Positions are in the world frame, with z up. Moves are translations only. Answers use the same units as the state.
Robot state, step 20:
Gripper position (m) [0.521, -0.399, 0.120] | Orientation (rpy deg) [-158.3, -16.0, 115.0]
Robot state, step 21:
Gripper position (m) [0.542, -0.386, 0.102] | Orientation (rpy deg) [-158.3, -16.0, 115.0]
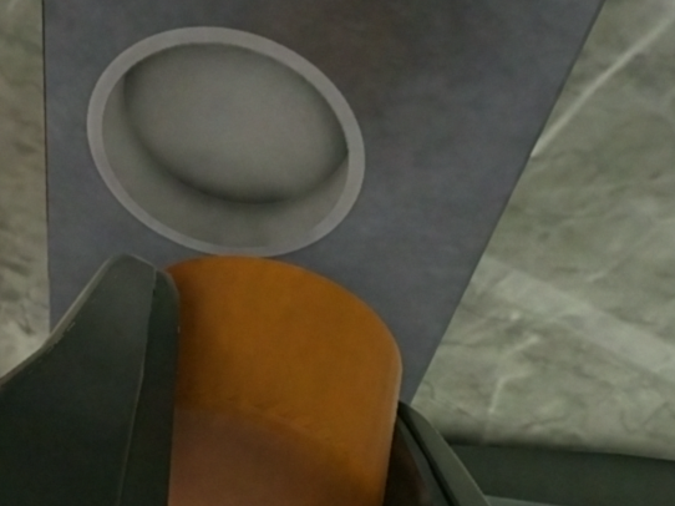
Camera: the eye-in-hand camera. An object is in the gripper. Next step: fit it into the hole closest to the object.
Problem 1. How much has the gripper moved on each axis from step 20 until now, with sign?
[0.021, 0.013, -0.018]
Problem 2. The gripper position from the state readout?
[0.542, -0.386, 0.102]
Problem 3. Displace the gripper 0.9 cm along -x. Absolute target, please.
[0.533, -0.386, 0.102]
